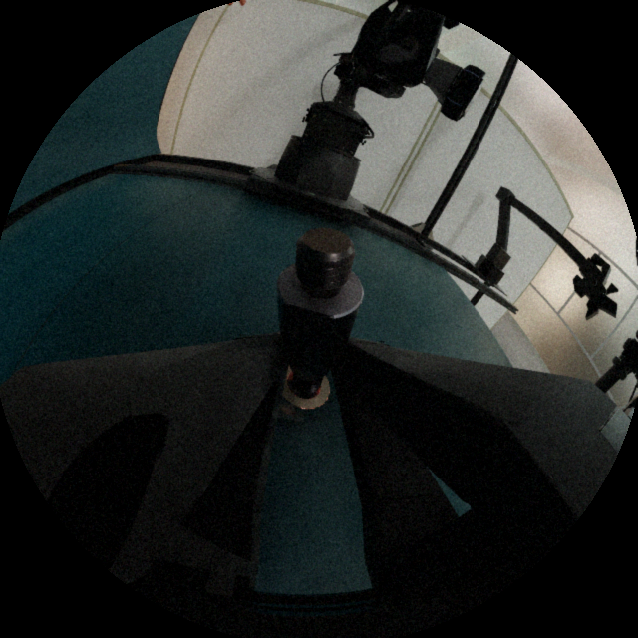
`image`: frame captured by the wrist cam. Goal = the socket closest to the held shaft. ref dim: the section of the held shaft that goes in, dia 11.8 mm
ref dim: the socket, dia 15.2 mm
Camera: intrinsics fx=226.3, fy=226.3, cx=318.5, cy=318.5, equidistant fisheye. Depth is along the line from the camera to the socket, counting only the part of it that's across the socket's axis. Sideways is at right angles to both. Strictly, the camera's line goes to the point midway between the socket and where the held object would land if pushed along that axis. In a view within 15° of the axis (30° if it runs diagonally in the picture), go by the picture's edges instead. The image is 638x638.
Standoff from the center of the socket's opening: 5 mm
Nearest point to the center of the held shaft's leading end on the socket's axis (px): (307, 378)
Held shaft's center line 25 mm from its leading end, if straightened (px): (331, 346)
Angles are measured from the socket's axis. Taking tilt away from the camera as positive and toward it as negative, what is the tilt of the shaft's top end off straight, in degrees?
-15°
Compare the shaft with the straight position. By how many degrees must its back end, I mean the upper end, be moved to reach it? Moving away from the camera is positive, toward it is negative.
+15°
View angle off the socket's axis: 36°
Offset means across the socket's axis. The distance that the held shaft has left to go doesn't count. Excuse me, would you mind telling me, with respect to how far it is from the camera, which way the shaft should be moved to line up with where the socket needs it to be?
Farther from the camera
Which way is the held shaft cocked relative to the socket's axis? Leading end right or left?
Right
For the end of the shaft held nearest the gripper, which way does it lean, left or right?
left
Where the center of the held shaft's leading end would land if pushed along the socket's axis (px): (304, 387)
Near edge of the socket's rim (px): (296, 395)
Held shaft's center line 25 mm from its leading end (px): (311, 352)
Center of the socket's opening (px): (304, 383)
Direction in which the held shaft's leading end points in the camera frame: [-0.10, 0.63, 0.77]
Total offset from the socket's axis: 2 mm
